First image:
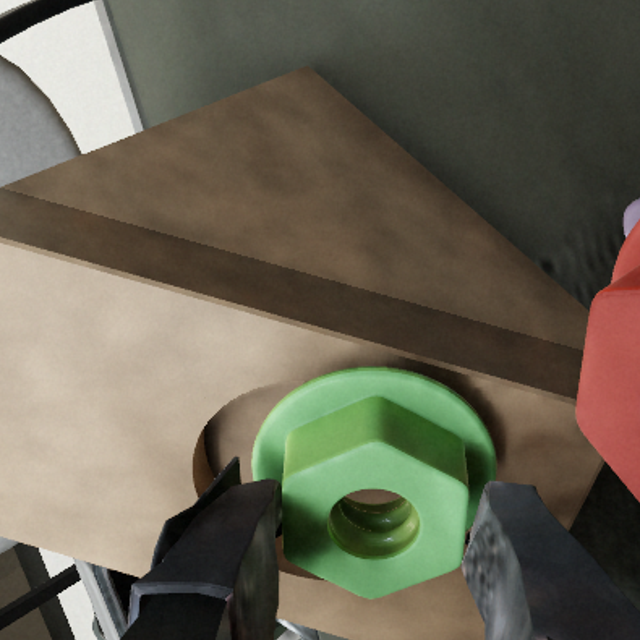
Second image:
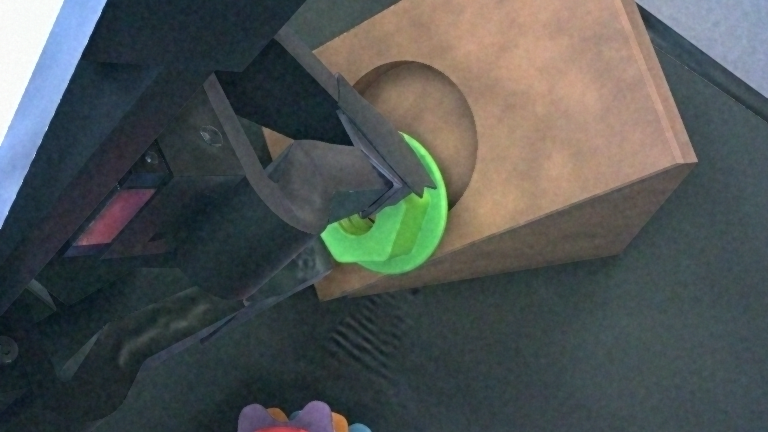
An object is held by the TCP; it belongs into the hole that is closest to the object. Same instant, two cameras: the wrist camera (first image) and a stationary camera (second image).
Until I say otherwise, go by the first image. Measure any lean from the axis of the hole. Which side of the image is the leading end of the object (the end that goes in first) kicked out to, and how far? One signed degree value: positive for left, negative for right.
6°
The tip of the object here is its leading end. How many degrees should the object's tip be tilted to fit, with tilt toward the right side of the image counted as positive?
6°
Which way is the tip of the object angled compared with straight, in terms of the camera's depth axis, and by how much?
Away from the camera, 3°
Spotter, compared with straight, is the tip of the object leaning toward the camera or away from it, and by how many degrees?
Away from the camera, 3°
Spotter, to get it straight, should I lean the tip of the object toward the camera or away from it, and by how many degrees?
Toward the camera, 3°
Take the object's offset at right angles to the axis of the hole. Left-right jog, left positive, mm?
7.3 mm
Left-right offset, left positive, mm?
-7.3 mm
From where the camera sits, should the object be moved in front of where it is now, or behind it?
behind
